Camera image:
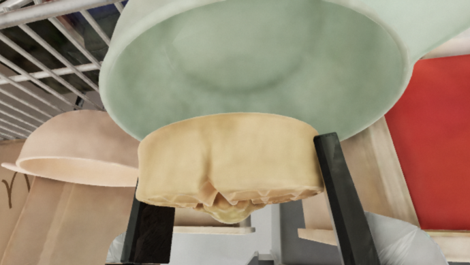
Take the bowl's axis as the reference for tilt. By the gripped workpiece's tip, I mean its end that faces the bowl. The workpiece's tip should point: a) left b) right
b
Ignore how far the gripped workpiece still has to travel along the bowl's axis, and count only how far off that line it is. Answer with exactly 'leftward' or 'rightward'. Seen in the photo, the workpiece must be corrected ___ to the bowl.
rightward
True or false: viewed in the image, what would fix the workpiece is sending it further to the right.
True
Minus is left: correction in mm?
6.6 mm
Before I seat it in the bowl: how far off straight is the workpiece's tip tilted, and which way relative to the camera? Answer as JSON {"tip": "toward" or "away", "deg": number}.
{"tip": "toward", "deg": 2.9}
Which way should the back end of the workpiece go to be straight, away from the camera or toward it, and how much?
Toward the camera, 2.9 degrees.
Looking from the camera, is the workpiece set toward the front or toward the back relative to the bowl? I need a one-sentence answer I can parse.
It is set toward the front.
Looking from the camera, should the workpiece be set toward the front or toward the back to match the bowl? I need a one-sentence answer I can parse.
It should be set toward the back.
